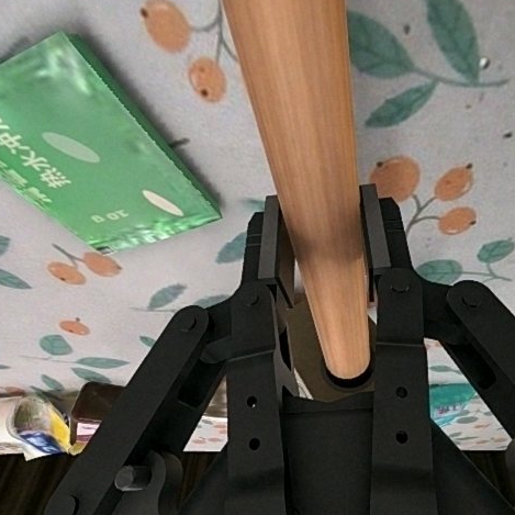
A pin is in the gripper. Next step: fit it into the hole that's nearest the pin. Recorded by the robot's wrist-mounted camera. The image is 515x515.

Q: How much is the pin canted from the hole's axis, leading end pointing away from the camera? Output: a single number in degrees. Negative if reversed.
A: -1.6
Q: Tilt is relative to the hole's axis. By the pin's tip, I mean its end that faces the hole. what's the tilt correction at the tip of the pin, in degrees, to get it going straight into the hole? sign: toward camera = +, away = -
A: -1.6°
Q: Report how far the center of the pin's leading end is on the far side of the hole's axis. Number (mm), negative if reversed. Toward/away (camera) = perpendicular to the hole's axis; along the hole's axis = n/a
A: 2.7
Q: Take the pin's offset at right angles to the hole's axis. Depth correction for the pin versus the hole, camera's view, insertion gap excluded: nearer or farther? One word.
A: nearer
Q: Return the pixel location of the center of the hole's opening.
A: (348, 364)
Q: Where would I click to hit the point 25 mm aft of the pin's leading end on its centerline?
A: (343, 336)
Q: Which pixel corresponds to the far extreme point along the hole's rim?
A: (345, 342)
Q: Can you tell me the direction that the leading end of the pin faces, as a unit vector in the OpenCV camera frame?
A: [0.14, 0.66, 0.74]
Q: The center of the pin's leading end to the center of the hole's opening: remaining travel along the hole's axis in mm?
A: 2.8 mm
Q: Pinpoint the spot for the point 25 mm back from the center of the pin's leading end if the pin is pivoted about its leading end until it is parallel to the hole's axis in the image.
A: (343, 337)
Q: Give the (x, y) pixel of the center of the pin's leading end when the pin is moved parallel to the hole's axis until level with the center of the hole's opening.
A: (347, 360)
